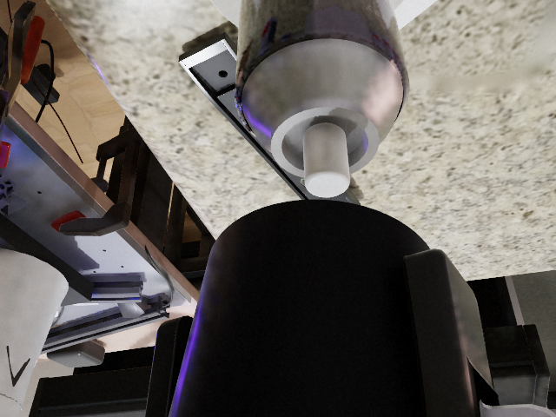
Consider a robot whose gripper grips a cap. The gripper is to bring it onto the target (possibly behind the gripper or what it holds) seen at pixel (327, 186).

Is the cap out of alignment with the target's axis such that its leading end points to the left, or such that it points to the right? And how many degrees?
Right, 5°

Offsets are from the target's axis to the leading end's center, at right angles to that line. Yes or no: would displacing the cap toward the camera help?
No

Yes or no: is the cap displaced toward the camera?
Yes

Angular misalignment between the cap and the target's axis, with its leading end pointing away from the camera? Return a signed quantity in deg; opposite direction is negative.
10

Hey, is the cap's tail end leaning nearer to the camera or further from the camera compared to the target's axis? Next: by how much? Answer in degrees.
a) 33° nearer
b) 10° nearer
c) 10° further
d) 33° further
b

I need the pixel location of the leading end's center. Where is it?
(321, 281)

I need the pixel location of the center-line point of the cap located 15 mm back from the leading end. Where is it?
(317, 339)

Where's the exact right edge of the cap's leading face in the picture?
(439, 283)

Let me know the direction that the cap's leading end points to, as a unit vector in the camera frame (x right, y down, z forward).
[0.10, -0.70, 0.71]

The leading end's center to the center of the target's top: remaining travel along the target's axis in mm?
30.2 mm

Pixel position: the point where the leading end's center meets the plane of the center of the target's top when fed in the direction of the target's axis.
(315, 175)
